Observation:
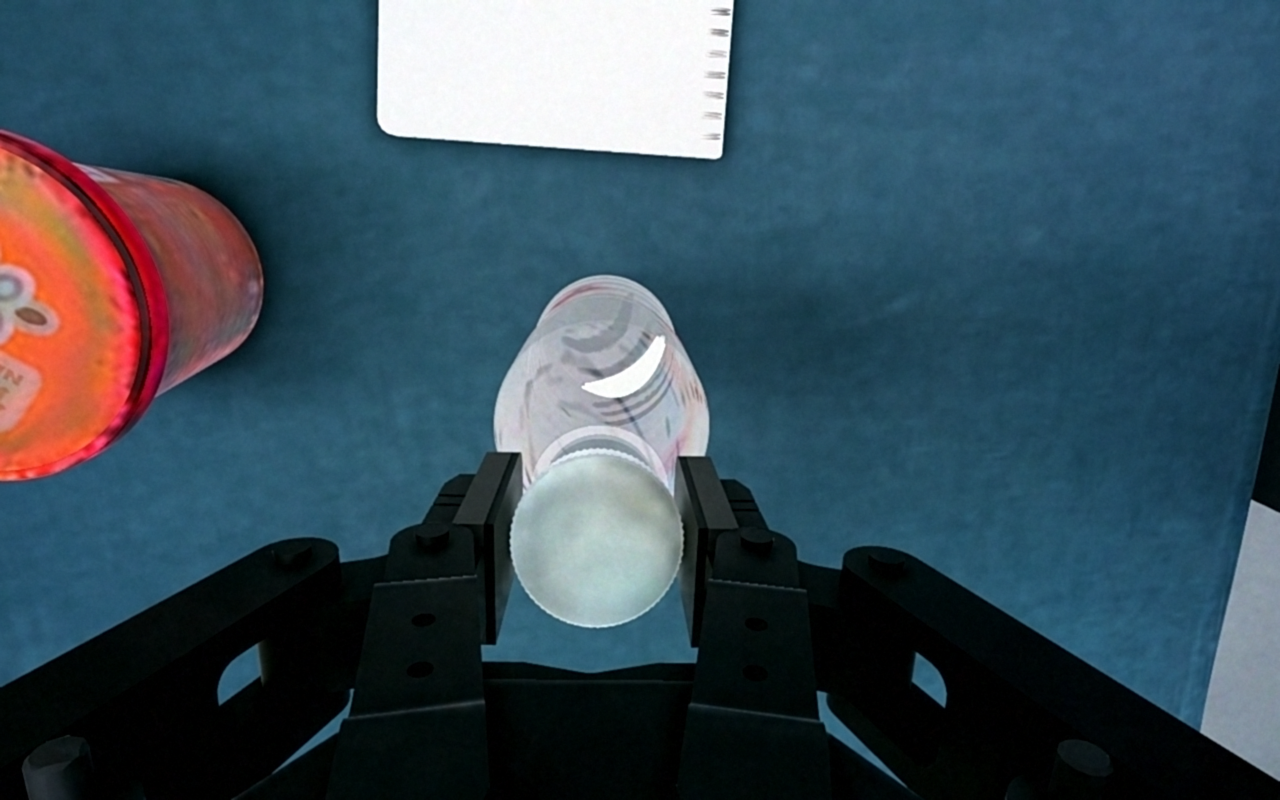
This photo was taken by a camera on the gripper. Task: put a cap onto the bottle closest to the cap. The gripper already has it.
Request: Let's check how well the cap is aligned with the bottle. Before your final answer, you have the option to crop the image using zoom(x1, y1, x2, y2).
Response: zoom(470, 350, 800, 680)
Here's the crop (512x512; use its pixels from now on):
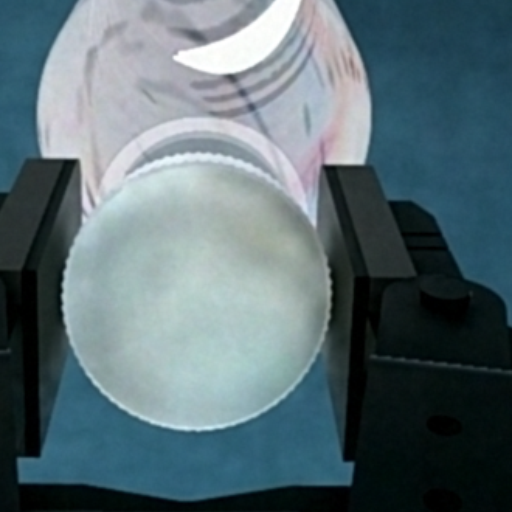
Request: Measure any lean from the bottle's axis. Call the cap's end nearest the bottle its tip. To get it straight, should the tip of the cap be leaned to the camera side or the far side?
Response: Lean it 16° to the camera side.
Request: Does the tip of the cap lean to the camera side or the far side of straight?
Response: It leans to the far side, by 16°.
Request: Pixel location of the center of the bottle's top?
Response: (200, 220)
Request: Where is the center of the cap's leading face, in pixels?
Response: (198, 275)
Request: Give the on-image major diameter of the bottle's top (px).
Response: 215
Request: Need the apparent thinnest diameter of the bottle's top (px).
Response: 199
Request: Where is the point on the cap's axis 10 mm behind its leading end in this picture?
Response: (198, 286)
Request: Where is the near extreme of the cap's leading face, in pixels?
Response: (203, 151)
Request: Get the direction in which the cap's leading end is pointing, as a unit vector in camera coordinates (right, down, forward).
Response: [-0.05, 0.02, 1.00]
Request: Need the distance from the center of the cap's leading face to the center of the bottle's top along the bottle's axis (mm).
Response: 20.0
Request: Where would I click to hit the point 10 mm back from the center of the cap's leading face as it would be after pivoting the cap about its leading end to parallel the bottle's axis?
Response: (197, 308)
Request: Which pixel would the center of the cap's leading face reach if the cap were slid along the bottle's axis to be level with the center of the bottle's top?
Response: (200, 219)
